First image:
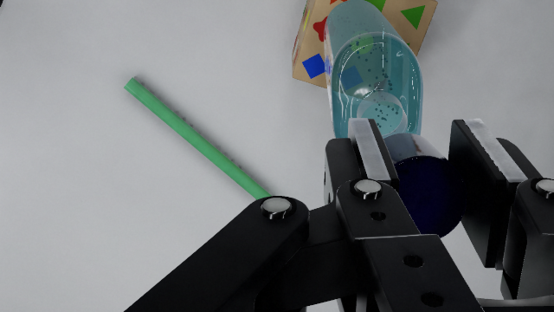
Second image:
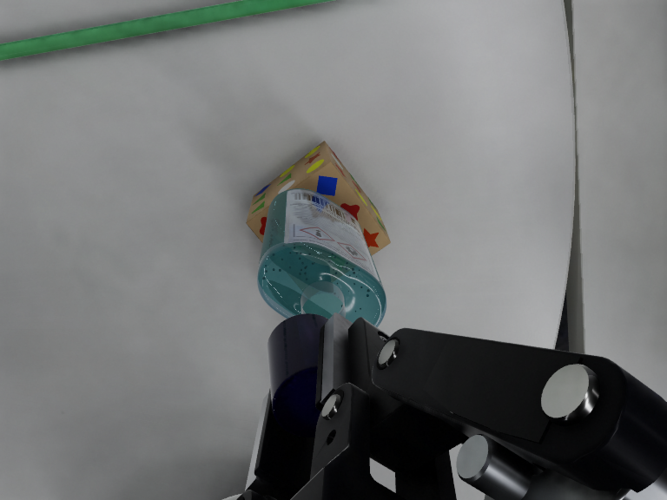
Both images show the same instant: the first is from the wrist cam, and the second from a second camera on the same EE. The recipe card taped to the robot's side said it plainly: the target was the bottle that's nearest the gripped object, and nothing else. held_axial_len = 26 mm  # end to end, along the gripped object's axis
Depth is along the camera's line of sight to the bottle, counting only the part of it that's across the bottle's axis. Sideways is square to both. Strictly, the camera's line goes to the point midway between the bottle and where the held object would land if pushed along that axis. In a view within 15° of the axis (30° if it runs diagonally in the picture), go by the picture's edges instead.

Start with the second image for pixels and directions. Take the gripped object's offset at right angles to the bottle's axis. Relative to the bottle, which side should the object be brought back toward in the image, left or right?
Right
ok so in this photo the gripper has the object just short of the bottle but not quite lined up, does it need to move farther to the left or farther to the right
farther to the right
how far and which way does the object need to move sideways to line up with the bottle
6.4 mm right
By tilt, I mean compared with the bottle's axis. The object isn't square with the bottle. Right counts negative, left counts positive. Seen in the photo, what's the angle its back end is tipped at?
-5.4°
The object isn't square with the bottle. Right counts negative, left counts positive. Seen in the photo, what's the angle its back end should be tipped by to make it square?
5.4°
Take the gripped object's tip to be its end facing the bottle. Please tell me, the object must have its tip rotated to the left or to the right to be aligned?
To the right.
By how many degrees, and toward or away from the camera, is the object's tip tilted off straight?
5.3 degrees, toward the camera.
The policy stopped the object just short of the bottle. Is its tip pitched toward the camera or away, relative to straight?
Its tip is pitched toward the camera.
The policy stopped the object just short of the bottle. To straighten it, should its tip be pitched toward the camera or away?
Its tip should be pitched away from the camera.
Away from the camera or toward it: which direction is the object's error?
Toward the camera.
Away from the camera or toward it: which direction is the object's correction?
Away from the camera.
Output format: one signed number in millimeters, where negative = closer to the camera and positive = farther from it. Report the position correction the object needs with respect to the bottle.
1.7
